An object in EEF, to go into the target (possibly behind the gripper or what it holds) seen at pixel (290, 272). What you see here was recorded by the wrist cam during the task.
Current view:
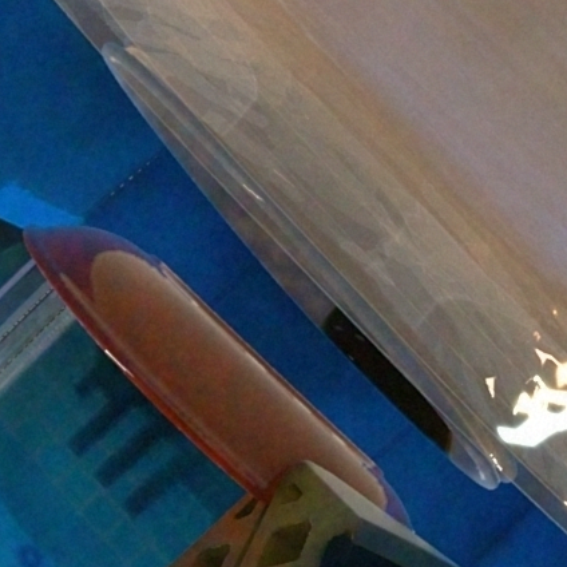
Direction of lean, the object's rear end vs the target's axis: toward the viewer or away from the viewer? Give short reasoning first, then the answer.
If it were straight, the object would be seen about 92° from end-on
It's seen about 90° from end-on
Its rear end leans 92 - 90 = 2° toward the viewer, so its leading end points away from the viewer
Answer: Toward
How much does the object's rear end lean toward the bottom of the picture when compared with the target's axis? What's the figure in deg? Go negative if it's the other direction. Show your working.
Leading end at (267, 364)
10 mm back along its center line: (243, 389)
If it were straight, that would be at (241, 387)
The difference has a component of 2.6 px toward the bottom of the picture
At about 3.48 px/mm, that's 2.6 / 3.48 = 0.7 mm
Its rear end leans asin(0.7 / 10) = 4° that way, so its leading end points toward the top of the picture
Answer: 4
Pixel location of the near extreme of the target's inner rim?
(301, 240)
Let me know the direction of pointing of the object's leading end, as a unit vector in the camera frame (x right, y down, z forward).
[0.68, -0.72, 0.12]
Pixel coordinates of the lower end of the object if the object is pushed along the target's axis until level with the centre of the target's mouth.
(322, 314)
